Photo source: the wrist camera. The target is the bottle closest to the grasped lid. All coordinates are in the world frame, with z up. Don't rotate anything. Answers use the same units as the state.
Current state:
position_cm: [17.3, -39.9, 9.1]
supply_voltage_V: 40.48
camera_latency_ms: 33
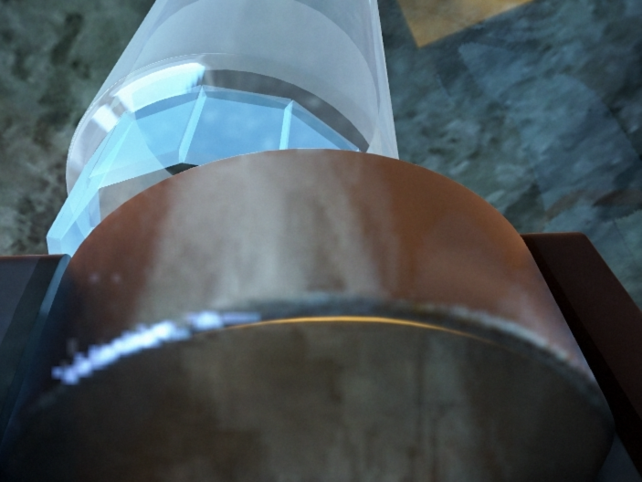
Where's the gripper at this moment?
[17.3, -39.9, 9.1]

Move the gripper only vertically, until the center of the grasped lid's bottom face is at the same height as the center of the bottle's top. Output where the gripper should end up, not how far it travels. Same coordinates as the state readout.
[17.3, -39.9, 8.1]
